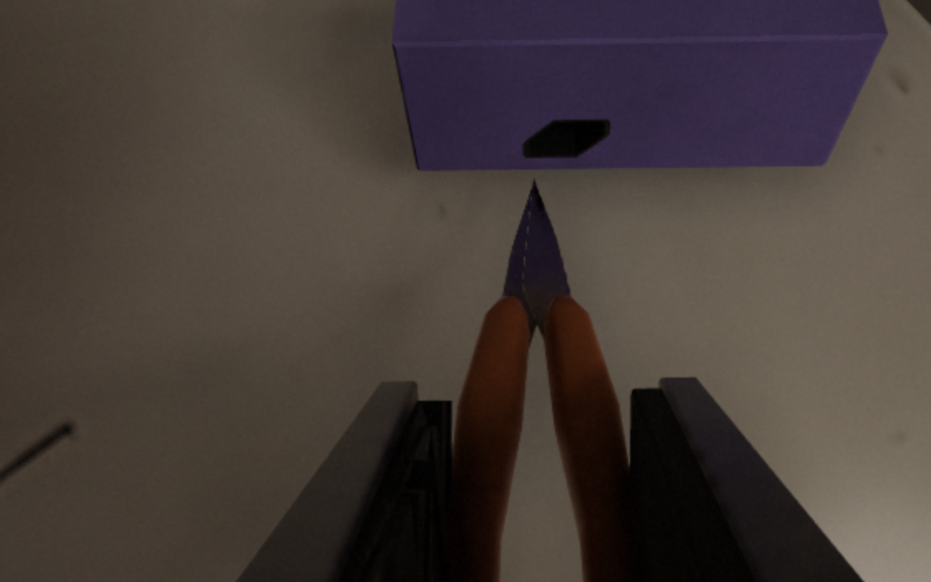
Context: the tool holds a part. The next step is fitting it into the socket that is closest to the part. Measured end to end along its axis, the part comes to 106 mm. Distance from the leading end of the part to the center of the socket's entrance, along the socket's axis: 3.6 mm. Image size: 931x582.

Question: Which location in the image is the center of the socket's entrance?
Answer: (565,139)
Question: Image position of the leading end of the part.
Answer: (533,182)
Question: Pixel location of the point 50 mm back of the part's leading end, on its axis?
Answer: (540,472)
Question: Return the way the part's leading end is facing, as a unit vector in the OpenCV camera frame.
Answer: [0.00, -0.75, 0.66]
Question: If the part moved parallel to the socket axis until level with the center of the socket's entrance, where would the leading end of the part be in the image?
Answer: (533,163)
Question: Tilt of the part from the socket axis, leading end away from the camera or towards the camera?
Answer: away
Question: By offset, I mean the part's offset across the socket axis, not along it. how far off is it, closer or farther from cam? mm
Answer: farther, 5 mm
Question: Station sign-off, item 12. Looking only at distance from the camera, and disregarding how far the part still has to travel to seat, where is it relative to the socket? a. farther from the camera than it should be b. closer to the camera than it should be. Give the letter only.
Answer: a
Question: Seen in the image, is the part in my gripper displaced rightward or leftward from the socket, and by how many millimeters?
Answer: Leftward, 5 mm
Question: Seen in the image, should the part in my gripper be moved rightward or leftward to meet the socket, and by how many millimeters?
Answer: Rightward, 5 mm
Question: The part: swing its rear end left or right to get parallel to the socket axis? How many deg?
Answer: left, 1°
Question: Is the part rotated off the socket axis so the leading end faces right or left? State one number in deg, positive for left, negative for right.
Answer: 1
